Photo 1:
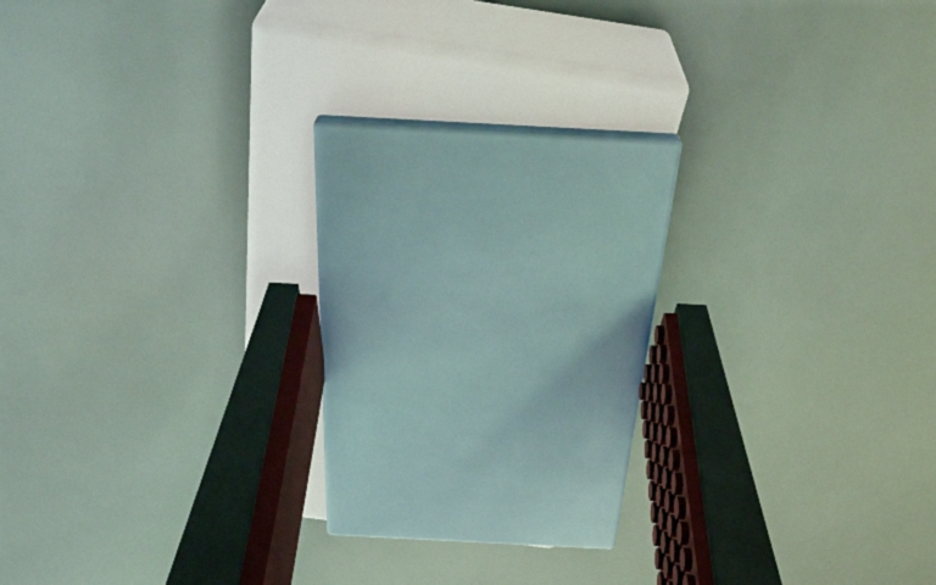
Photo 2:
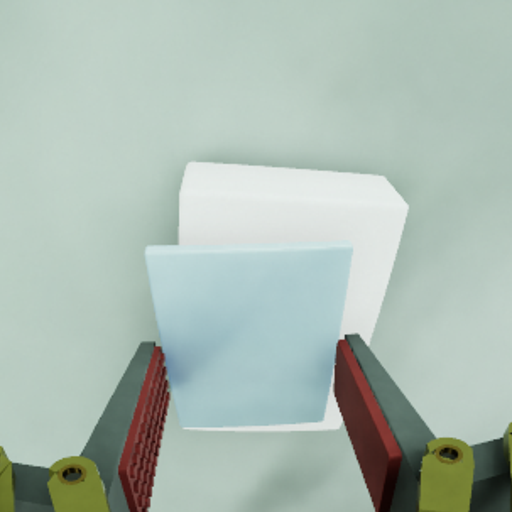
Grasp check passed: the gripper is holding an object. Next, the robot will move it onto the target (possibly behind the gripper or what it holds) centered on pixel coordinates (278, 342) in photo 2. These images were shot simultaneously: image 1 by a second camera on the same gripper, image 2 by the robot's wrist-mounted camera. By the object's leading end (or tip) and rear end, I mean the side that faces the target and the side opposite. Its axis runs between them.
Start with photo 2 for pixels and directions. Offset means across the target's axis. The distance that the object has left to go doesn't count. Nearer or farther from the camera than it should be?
nearer
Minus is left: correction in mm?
9 mm
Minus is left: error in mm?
-9 mm
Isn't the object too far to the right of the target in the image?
No
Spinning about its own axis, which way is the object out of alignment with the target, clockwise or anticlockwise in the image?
It's out anticlockwise.
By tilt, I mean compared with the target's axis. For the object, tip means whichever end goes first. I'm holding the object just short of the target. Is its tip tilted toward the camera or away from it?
Toward the camera.
